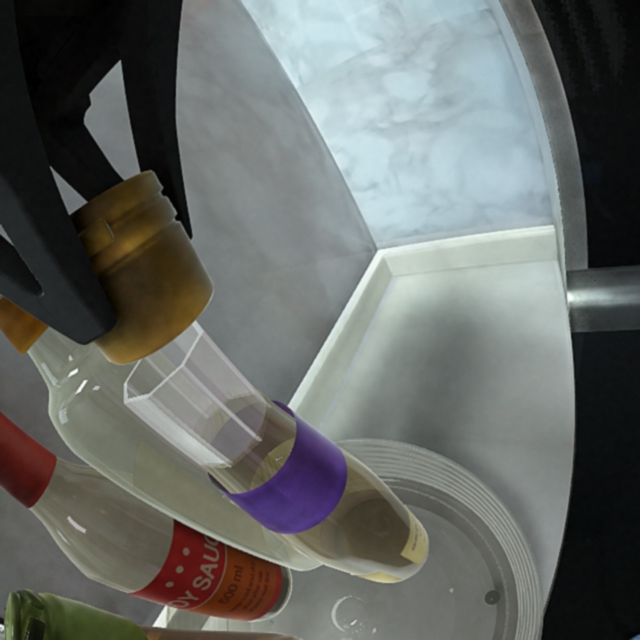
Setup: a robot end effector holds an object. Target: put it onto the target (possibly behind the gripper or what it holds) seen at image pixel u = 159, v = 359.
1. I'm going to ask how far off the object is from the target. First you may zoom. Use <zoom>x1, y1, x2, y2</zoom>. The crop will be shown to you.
<zoom>0, 140, 280, 420</zoom>
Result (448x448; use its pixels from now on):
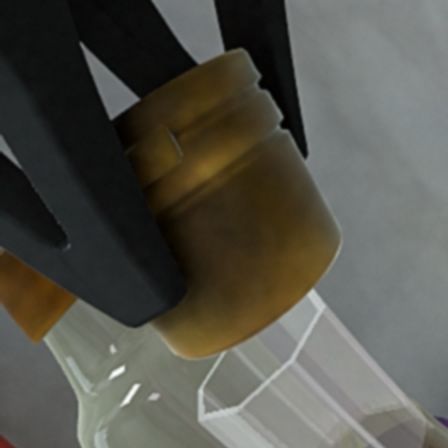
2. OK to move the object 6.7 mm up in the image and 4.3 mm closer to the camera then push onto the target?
No. That move goes the wrong way. Swing the object's tail end 5 degrees down in the image and 6 degrees farther from the camera, pivoting on its lower end. Move the object 6.7 mm down in the image and 4.3 mm closer to the camera. Then slide it straight on.
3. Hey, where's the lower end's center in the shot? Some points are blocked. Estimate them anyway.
(254, 286)
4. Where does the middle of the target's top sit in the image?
(255, 351)
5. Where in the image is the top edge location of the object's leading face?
(335, 225)
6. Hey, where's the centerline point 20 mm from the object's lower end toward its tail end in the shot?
(187, 180)
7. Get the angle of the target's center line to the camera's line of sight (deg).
72
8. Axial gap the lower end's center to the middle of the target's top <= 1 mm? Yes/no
no
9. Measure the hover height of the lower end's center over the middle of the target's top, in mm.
6.7
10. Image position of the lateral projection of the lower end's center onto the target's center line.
(227, 320)
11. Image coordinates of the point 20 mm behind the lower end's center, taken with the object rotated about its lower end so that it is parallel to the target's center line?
(176, 187)
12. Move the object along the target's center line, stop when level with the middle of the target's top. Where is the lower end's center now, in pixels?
(279, 316)
